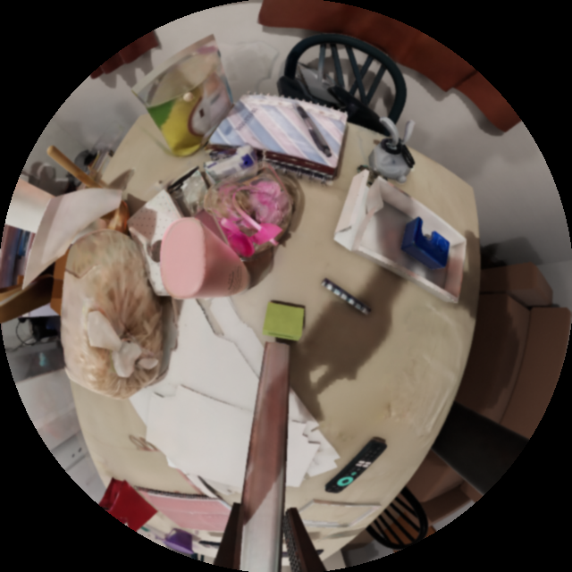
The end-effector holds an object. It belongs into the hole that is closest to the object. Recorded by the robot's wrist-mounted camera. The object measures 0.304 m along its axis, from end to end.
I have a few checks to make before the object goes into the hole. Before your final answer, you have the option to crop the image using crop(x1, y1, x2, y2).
crop(230, 320, 340, 430)
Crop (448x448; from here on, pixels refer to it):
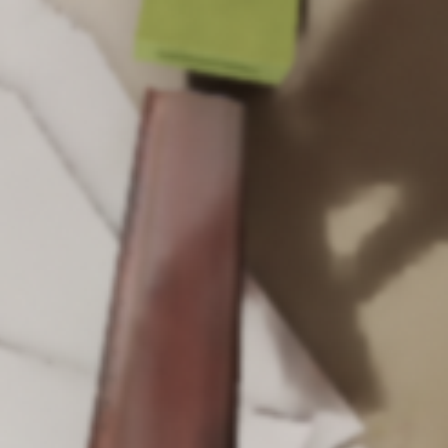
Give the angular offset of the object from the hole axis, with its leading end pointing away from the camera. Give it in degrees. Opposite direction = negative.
+27
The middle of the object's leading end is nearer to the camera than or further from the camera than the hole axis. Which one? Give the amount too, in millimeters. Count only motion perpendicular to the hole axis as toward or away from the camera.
Unclear from this view: probably between 5.0 mm nearer and 9.0 mm further. A closer look or another angle would help.
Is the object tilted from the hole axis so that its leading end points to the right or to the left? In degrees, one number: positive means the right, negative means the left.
-2
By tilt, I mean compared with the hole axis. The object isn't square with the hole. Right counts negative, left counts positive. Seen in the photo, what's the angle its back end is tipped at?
-2°
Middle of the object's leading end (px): x=197, y=95
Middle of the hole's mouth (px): x=211, y=62
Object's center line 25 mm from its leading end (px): x=191, y=158
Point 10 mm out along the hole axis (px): x=206, y=93
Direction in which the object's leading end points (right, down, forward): [0.04, -0.47, 0.88]
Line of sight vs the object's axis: 45°
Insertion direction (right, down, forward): [0.13, -0.81, 0.57]
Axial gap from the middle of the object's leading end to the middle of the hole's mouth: 10.5 mm
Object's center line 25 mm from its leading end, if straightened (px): x=185, y=176
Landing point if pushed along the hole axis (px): x=202, y=63
